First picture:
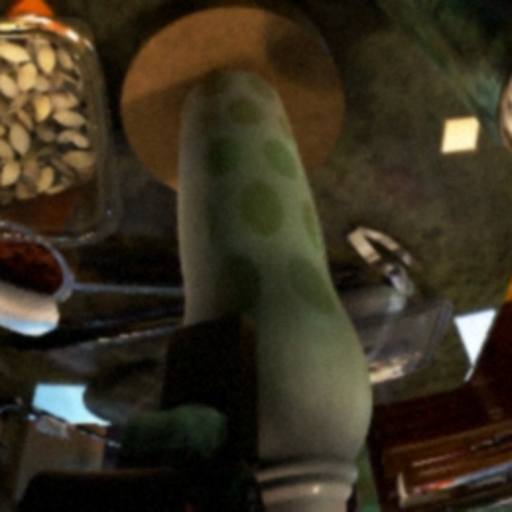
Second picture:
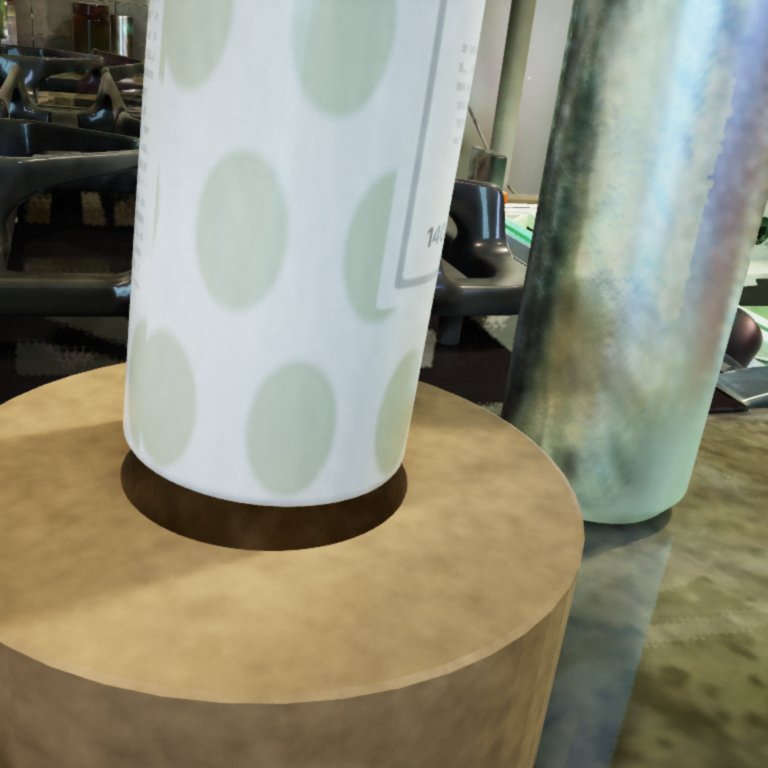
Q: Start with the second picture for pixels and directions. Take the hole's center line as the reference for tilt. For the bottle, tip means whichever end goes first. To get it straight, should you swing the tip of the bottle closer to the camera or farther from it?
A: farther
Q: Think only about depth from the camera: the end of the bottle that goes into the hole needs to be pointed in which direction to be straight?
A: Away from the camera
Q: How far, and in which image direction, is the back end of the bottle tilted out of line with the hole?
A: 3° to the right
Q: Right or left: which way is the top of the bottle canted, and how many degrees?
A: Right, 3 degrees
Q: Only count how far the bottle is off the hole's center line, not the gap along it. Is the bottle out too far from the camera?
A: Yes
